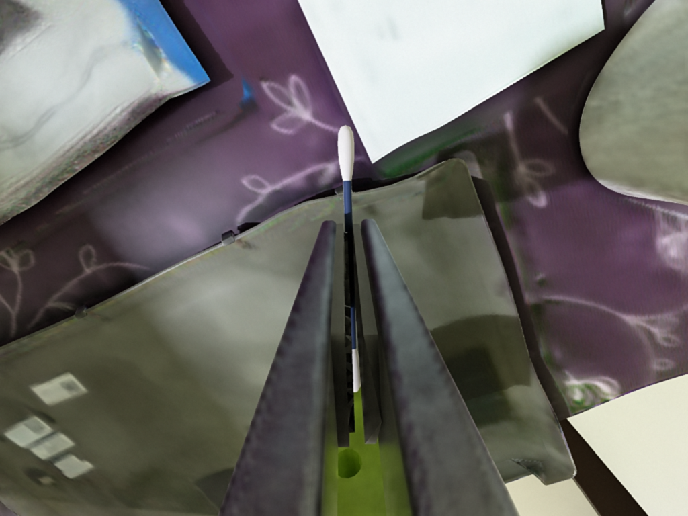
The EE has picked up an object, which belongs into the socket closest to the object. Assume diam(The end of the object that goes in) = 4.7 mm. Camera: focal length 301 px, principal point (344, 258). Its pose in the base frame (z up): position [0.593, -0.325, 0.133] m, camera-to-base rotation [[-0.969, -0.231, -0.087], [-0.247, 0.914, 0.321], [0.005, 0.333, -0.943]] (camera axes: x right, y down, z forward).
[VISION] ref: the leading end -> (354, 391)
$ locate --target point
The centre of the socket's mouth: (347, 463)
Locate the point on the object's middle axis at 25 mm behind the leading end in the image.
(351, 317)
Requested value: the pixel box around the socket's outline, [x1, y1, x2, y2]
[333, 449, 362, 478]
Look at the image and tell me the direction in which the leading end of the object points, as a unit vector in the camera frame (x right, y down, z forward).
[0.04, 0.99, 0.16]
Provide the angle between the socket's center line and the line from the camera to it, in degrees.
37
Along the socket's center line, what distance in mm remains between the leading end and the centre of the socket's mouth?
28.7 mm
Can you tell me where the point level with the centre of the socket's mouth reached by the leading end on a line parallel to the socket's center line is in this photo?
(363, 456)
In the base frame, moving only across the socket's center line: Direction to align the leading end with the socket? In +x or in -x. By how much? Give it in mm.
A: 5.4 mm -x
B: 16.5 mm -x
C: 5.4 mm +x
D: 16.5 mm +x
C
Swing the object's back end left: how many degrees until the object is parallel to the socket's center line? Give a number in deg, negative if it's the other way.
+6
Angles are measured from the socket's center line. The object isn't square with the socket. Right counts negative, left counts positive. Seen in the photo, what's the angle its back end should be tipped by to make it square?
6°
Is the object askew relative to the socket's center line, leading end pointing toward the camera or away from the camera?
toward
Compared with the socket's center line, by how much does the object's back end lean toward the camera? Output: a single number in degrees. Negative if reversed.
-10
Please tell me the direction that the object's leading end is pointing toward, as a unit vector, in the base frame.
[-0.28, 0.94, 0.17]
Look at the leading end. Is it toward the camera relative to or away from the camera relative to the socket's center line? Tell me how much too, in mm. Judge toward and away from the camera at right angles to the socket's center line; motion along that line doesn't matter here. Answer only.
1.4 mm away
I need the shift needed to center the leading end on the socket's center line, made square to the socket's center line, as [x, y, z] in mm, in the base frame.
[5.4, 2.1, 2.0]
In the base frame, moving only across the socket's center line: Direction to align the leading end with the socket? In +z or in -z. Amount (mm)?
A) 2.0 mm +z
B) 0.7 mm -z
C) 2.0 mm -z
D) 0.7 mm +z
A
